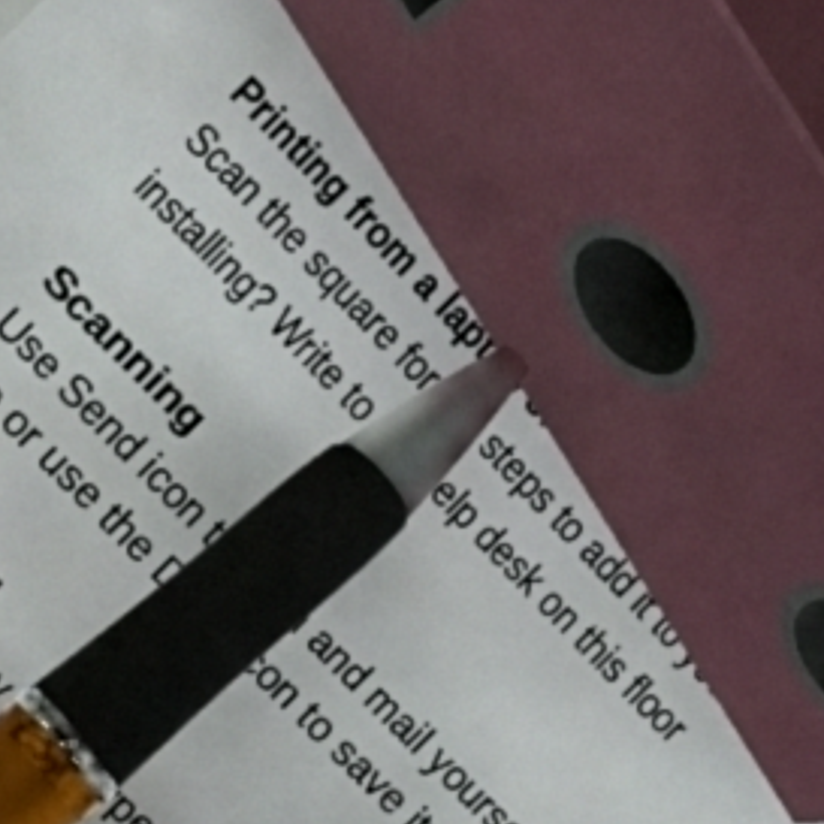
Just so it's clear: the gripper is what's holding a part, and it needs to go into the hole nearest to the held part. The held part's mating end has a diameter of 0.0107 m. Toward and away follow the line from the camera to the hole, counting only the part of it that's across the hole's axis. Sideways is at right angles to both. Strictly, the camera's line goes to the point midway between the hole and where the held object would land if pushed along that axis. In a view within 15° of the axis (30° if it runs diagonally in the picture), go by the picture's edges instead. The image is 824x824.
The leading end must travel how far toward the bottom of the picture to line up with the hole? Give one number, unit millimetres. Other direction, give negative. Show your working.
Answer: Leading end at (515, 359), hole at (633, 306)
Gap along the axis ≈ 14.5 mm
Pushed straight in, it lands at (623, 287)
Its miss has a component of 21.2 px toward the top of the picture
Scale that way ≈ 10.5 px/mm
Offset = 21.2 / 10.5 = 2.0 mm
Final answer: 2.0
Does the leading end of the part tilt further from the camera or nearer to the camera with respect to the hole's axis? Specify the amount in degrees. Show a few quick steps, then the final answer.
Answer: If it were straight, the part would be seen about 57° from end-on
It's seen about 69° from end-on
Its tail end leans 69 - 57 = 12° further from the camera, so its leading end points nearer to the camera
Final answer: 12 degrees nearer
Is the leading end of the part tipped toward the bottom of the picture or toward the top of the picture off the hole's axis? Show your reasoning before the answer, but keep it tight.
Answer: Leading end at (515, 359)
50 mm back along its center line: (110, 705)
If it were straight, that would be at (92, 639)
The difference has a component of 66.0 px toward the bottom of the picture
At about 11.67 px/mm, that's 66.0 / 11.67 = 5.7 mm
Its tail end leans asin(5.7 / 50) = 7° that way, so its leading end points toward the top of the picture
Final answer: up
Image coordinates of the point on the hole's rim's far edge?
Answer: (594, 331)
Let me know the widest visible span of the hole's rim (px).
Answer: 158
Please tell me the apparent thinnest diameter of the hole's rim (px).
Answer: 95
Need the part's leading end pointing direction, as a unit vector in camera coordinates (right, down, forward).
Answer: [0.77, -0.62, 0.18]
